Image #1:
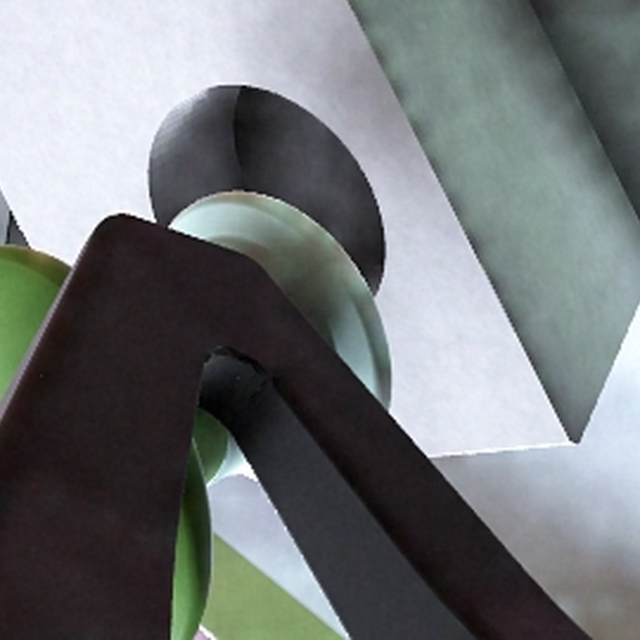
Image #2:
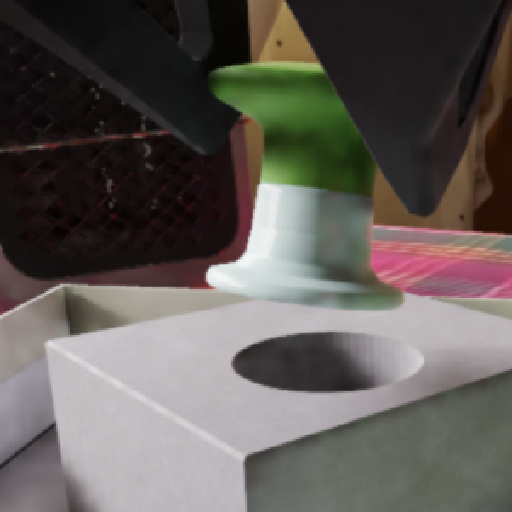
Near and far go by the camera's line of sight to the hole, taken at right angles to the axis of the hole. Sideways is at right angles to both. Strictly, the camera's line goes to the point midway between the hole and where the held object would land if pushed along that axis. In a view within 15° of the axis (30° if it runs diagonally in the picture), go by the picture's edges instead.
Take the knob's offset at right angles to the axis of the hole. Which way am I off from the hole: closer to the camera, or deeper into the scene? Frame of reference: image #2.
Closer to the camera.

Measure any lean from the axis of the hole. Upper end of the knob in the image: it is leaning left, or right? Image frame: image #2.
right

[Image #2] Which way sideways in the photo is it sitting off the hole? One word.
left

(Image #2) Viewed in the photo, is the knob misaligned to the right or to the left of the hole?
Left

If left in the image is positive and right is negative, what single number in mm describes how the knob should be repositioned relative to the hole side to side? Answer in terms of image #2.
-3 mm

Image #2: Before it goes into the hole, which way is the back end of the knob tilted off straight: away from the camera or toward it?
The back end is tilted 7.7° away from the camera.

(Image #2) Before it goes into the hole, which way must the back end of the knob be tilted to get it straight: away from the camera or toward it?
The back end must be tilted 7.7° toward the camera.
